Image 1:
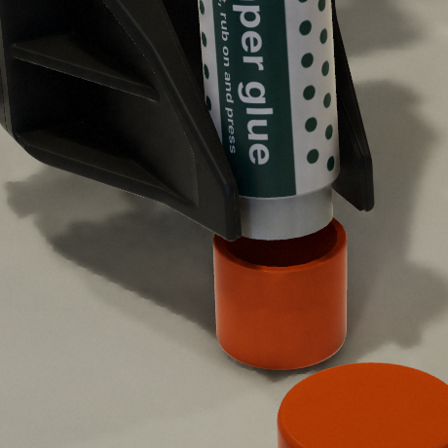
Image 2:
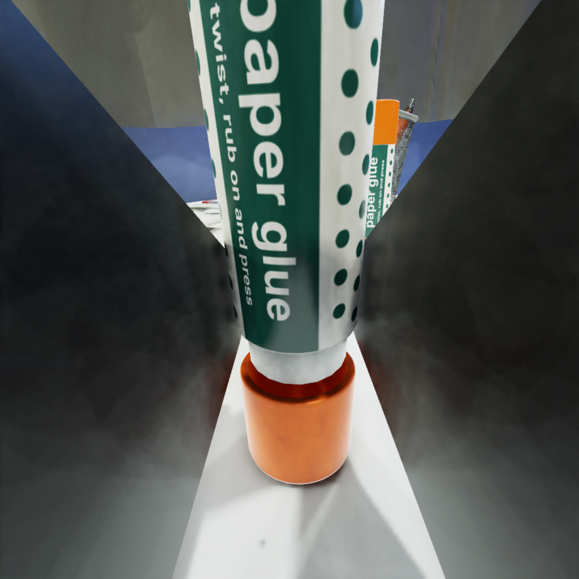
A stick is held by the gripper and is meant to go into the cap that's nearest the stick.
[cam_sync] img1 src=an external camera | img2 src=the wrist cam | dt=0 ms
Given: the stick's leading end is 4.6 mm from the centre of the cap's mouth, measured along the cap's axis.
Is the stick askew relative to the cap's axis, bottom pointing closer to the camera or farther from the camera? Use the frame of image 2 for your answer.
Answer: Farther
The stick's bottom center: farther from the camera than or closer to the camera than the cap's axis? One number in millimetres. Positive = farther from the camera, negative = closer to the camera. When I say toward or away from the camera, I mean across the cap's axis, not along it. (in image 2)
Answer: -0.2
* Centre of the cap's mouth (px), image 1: (279, 236)
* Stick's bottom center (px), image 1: (278, 217)
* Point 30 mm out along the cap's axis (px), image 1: (277, 113)
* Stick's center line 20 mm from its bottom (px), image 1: (272, 130)
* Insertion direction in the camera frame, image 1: [0.02, 0.86, 0.52]
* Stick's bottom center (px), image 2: (297, 348)
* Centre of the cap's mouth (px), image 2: (297, 363)
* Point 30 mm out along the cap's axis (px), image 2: (294, 247)
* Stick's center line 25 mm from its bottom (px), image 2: (294, 254)
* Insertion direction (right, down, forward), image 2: [0.03, 0.92, 0.39]
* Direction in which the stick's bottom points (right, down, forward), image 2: [0.04, 0.86, 0.50]
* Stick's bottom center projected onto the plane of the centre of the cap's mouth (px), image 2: (298, 364)
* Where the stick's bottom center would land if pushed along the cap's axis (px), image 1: (278, 236)
